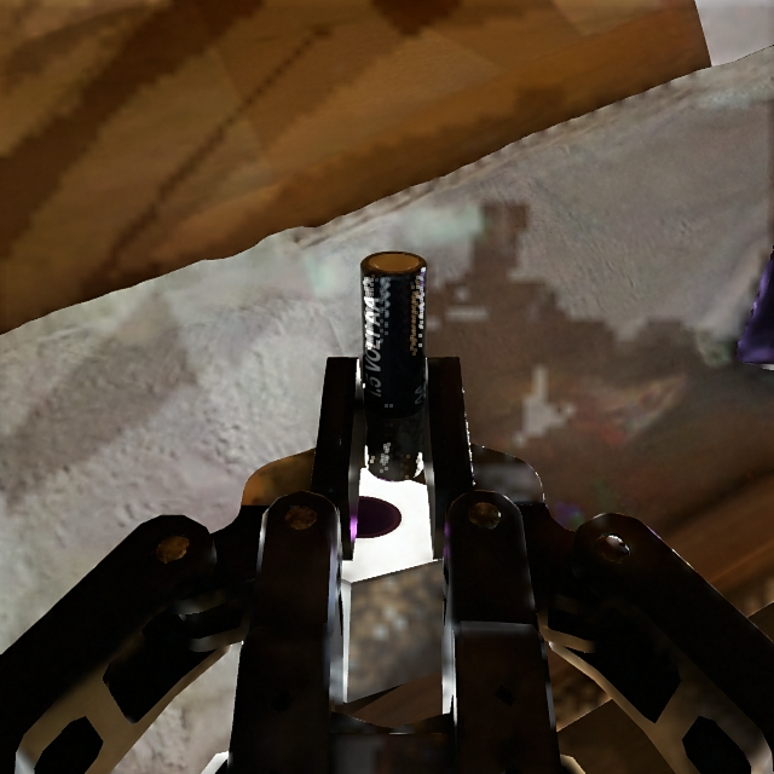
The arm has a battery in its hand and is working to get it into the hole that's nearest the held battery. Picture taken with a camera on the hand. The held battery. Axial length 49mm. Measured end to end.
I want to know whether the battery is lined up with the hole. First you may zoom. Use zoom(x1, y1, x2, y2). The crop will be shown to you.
zoom(270, 240, 620, 590)
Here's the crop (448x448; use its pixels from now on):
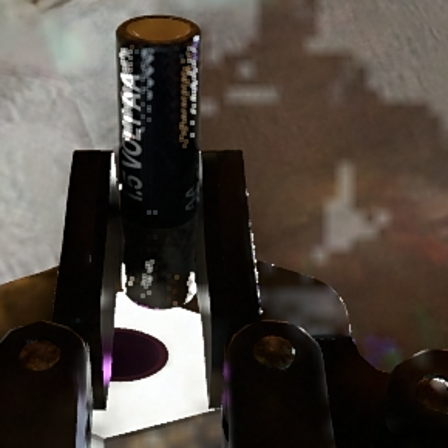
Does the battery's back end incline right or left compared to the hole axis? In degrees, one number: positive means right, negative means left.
-1
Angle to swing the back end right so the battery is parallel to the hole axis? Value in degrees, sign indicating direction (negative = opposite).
1
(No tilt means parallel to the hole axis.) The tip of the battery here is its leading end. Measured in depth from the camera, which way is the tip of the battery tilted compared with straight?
Away from the camera
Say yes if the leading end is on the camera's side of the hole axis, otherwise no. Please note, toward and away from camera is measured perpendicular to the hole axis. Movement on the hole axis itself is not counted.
No
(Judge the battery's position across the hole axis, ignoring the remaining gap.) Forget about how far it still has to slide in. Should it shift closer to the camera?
Yes
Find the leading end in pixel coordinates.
[159, 292]
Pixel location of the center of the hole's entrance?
[118, 353]
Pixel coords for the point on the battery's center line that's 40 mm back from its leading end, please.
[167, 85]
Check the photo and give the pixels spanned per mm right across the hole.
5.5
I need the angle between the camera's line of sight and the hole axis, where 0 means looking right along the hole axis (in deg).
60°
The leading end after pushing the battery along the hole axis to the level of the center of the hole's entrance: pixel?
[156, 350]
